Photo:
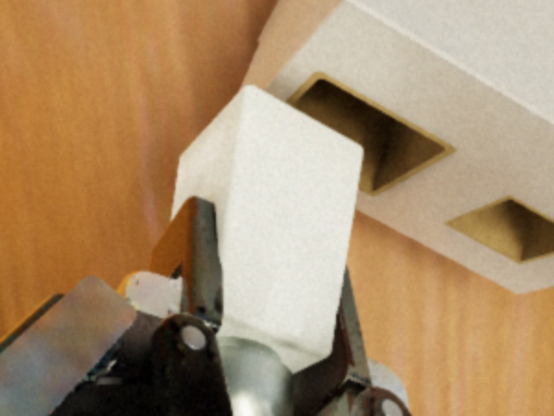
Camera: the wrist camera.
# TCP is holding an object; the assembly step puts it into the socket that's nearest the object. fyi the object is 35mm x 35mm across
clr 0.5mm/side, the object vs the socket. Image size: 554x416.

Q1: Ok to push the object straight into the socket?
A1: No. Swing the object's tail end 10° to the left and 13° away from the viewer, pivoting on its leading end. Twist it 7° anticlockwise, as seen from its tail end. Shift the object 18.3 mm to the right and 2.4 mm toward the viewer. Then guide it straight in.
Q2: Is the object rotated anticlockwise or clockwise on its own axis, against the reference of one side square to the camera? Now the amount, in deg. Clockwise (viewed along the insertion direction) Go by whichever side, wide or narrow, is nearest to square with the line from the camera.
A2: 28° clockwise
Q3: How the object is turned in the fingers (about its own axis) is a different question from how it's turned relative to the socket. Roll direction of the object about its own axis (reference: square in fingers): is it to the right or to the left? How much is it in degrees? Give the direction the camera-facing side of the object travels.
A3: 2° right
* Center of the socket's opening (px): (348, 141)
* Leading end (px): (269, 150)
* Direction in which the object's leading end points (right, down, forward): [0.14, -0.82, 0.56]
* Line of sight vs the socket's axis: 59°
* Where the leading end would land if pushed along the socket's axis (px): (280, 121)
